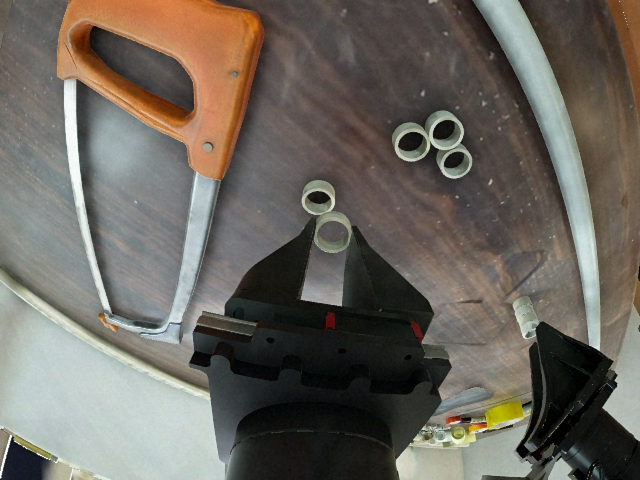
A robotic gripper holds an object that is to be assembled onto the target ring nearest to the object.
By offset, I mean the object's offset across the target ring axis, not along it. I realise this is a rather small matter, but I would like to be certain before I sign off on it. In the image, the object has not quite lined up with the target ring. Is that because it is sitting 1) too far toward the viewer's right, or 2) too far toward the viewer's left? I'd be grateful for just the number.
1
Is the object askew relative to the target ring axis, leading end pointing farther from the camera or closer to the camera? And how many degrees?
18° farther
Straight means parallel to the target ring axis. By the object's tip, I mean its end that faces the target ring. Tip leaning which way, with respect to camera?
Away from the camera.
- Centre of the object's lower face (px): (332, 228)
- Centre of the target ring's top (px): (318, 202)
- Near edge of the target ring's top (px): (318, 188)
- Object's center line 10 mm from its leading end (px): (332, 235)
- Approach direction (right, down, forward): [0.04, -0.68, 0.73]
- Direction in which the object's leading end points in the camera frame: [0.02, -0.41, 0.91]
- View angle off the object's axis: 22°
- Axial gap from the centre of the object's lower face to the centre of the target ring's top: 2.51 cm
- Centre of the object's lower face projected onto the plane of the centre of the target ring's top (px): (332, 202)
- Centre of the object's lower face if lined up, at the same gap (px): (316, 227)
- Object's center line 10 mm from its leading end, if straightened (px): (332, 240)
